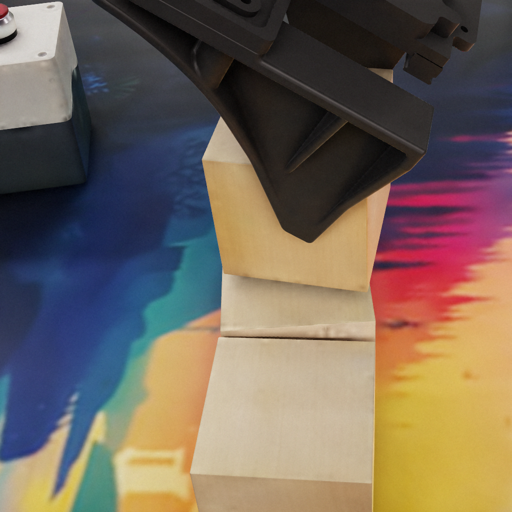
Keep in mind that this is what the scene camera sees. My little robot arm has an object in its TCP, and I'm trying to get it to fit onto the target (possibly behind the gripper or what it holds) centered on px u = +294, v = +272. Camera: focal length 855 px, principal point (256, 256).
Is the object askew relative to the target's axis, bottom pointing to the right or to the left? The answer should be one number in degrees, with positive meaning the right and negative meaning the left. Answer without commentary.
1

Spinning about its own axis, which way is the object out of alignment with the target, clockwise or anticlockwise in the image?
It's out clockwise.

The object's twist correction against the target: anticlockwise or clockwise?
The twist correction is anticlockwise.

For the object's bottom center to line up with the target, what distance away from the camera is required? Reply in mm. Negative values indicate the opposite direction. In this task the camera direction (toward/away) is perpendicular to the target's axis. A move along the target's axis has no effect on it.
-17.1

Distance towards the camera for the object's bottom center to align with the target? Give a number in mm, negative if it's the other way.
17.1

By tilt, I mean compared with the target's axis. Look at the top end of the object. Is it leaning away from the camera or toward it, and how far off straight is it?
Toward the camera, 7 degrees

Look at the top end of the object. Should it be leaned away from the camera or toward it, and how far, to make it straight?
Away from the camera, 7 degrees
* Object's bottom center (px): (309, 229)
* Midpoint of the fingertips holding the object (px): (312, 178)
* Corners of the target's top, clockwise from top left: (222, 229), (360, 219), (376, 321), (219, 331)
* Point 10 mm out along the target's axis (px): (292, 252)
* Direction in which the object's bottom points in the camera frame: [0.10, 0.67, 0.73]
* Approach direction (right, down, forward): [0.09, 0.75, 0.65]
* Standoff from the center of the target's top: 7.3 mm
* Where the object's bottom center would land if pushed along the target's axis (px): (310, 243)
